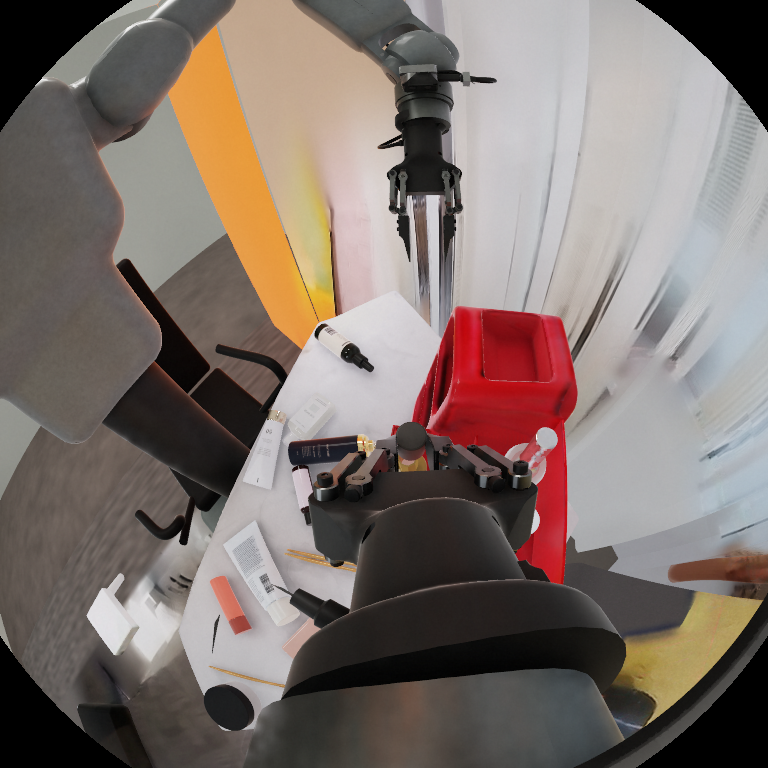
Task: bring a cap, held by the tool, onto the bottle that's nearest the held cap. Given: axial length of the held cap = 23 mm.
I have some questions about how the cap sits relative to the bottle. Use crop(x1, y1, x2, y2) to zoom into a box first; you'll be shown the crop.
crop(370, 420, 470, 520)
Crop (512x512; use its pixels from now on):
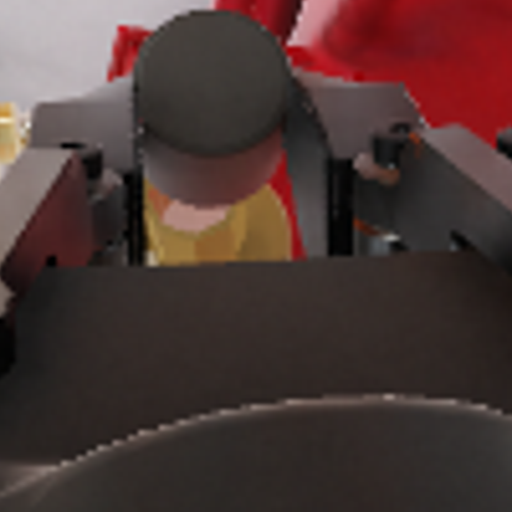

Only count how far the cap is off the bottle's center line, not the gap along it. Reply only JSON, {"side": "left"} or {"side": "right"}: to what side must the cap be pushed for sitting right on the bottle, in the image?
{"side": "left"}

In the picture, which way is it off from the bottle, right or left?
right

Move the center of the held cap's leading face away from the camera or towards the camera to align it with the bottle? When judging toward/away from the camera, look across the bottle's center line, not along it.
away

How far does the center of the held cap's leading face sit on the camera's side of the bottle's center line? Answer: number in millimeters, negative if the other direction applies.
5

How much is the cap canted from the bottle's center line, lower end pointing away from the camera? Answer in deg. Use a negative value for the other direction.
2

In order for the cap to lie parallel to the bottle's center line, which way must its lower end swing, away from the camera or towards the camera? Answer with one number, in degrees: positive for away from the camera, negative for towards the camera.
-2
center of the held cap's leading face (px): (208, 140)
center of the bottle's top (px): (191, 192)
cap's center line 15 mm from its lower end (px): (210, 101)
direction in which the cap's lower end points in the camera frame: [0.05, 0.53, 0.84]
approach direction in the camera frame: [0.12, 0.55, 0.83]

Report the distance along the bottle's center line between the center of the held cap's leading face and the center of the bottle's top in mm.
Hard to tell from this far: roughly 25 to 53 mm. A closer look would settle it.
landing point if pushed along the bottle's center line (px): (218, 219)
